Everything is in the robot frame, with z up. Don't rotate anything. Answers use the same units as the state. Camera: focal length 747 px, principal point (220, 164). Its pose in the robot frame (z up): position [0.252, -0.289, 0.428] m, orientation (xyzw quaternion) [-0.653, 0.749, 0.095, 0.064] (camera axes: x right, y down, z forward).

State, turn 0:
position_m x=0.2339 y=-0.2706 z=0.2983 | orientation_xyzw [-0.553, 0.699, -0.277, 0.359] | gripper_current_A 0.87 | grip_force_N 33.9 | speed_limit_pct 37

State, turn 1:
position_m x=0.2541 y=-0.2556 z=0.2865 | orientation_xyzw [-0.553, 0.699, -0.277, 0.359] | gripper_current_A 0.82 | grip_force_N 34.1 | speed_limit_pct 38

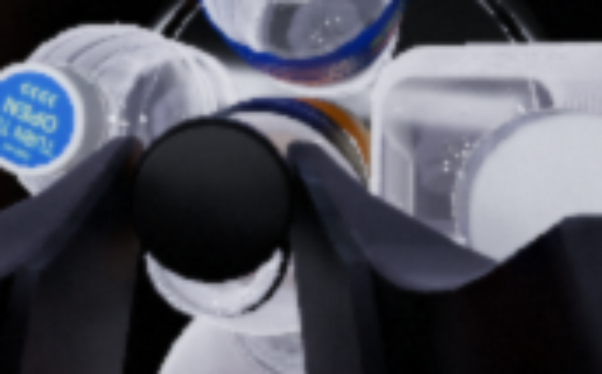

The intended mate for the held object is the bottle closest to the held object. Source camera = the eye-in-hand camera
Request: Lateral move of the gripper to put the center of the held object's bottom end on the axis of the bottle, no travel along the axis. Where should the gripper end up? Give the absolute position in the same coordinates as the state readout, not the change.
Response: x=0.2414 y=-0.2508 z=0.2865
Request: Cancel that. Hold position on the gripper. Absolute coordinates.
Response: x=0.2541 y=-0.2556 z=0.2865
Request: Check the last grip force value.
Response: 34.1 N
